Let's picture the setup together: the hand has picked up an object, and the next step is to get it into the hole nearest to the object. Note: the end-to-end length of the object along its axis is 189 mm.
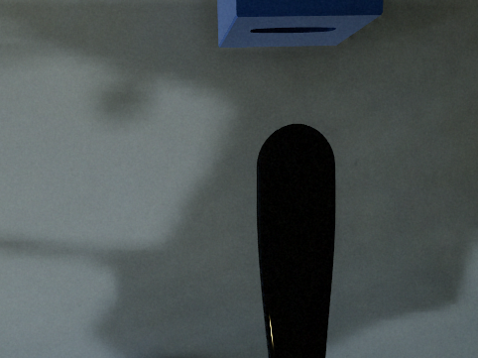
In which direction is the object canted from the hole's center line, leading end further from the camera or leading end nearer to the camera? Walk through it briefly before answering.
If it were straight, the object would be seen about 86° from end-on
It's seen about 83° from end-on
Its rear end leans 86 - 83 = 3° nearer to the camera, so its leading end points further from the camera
Final answer: further

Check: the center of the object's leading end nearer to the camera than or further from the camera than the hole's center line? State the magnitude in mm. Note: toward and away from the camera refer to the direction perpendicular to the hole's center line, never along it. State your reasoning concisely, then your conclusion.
Leading end at (296, 124), hole at (293, 30)
Gap along the axis ≈ 24.1 mm
Pushed straight in, it lands at (296, 18)
Its miss has a component of 11.8 px nearer to the camera
Scale that way ≈ 0.98 px/mm
Offset = 11.8 / 0.98 = 12.0 mm
Final answer: nearer, 12.0 mm

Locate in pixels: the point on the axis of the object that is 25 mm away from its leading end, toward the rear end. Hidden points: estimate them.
(295, 227)

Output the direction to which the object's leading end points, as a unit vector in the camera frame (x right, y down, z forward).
[-0.01, -0.99, -0.14]

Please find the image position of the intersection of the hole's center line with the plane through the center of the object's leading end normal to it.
(293, 127)

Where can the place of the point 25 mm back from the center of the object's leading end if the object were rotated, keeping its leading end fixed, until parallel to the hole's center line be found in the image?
(296, 227)
